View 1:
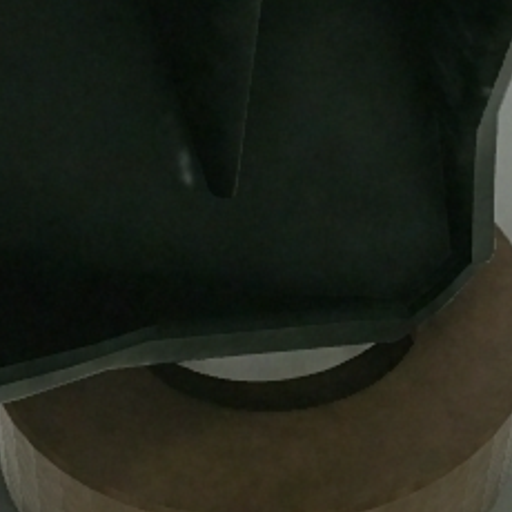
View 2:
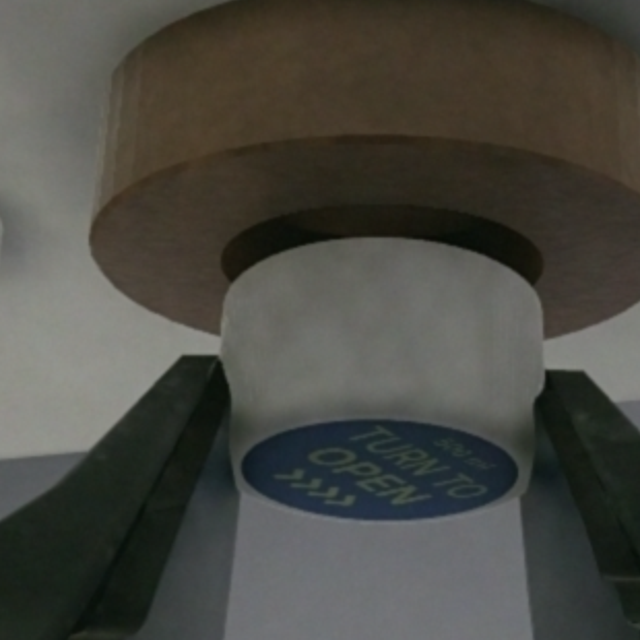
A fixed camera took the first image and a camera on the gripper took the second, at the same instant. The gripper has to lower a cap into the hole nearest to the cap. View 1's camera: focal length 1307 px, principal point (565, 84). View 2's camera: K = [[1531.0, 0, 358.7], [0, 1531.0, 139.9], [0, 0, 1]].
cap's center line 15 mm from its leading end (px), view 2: (379, 464)
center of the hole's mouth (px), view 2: (381, 268)
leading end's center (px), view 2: (382, 314)
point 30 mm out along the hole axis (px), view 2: (378, 587)
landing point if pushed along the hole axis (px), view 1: (274, 296)
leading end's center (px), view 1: (275, 263)
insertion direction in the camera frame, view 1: [-0.15, 0.82, 0.56]
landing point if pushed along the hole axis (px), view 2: (382, 267)
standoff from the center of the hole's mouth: 4.7 mm
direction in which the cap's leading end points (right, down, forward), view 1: [-0.07, 0.77, 0.63]
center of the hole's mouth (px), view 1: (276, 296)

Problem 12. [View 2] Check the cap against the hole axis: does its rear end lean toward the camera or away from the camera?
toward

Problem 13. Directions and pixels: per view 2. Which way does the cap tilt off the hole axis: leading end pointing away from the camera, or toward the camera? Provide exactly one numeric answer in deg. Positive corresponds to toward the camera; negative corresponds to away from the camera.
-7
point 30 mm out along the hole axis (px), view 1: (285, 59)
